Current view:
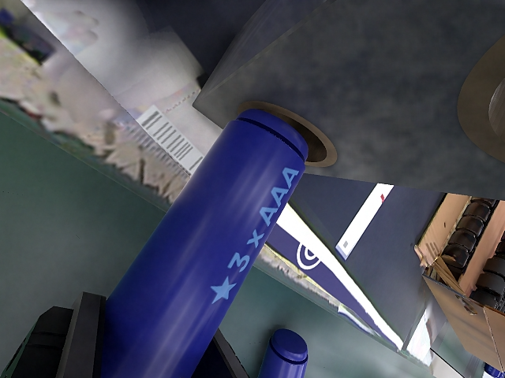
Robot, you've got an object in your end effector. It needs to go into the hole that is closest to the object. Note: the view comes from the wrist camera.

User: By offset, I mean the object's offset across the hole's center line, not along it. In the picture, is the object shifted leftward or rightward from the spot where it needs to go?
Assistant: It's shifted leftward.
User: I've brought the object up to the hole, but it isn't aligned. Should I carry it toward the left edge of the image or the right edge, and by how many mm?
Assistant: The right edge, 4.1 mm
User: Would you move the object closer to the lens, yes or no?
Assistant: No
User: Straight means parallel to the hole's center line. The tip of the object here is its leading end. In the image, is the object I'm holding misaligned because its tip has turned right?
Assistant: Yes
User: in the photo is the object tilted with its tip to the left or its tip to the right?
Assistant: right
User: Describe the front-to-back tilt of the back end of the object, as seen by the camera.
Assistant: Leaning away from the camera
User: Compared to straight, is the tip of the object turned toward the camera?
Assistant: Yes
